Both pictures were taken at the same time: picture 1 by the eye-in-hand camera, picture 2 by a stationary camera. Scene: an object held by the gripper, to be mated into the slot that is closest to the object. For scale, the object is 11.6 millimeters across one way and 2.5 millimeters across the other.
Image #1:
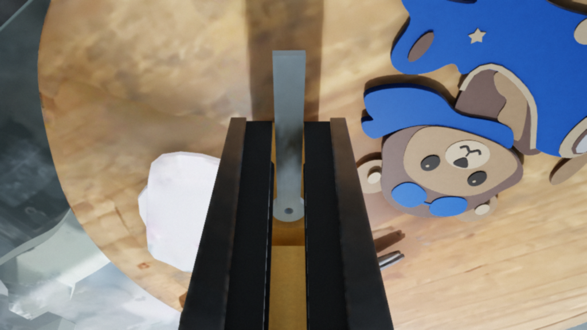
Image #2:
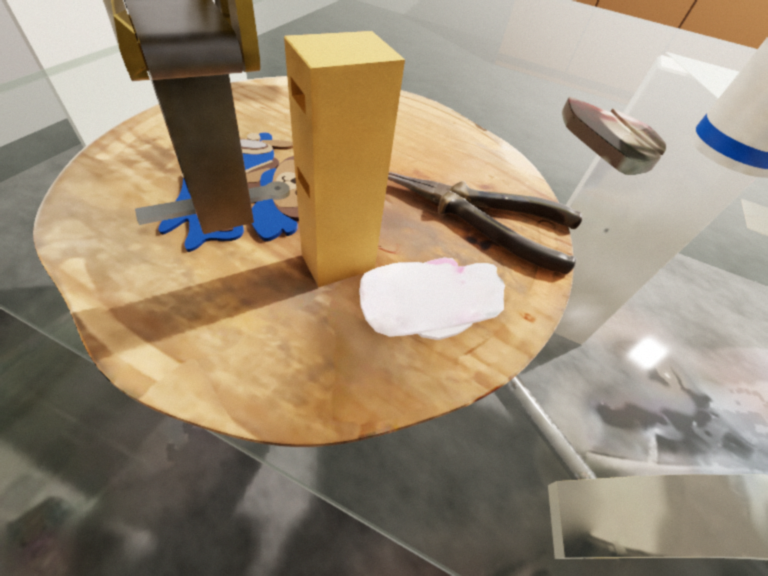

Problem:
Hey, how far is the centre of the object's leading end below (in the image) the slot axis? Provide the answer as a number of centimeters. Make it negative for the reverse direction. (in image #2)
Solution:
0.1
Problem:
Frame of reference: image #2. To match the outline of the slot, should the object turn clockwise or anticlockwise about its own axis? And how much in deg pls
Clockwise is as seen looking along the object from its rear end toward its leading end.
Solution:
clockwise, 2 degrees
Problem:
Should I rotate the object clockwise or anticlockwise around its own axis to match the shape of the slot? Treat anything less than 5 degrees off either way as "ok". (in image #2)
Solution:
ok
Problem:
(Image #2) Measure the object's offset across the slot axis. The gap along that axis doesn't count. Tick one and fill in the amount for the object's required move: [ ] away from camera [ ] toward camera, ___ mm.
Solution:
Toward camera, 1 mm
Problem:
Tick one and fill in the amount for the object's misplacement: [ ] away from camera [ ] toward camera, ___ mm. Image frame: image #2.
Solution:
Away from camera, 1 mm
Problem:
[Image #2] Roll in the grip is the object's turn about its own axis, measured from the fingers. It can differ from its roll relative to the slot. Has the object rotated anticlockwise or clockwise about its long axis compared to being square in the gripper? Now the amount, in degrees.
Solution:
anticlockwise, 2 degrees
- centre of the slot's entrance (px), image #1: (287, 236)
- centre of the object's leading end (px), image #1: (288, 219)
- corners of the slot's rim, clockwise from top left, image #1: (264, 228), (311, 228), (312, 246), (263, 245)
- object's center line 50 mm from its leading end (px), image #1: (289, 104)
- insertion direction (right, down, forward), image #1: [-0.01, 0.73, 0.68]
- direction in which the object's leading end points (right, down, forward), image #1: [-0.01, 0.71, 0.70]
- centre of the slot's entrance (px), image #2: (303, 182)
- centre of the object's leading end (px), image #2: (289, 188)
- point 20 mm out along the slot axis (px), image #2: (263, 190)
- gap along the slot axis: 0.7 cm
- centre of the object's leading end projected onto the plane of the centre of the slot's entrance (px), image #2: (303, 185)
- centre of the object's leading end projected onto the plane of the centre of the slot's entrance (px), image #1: (288, 232)
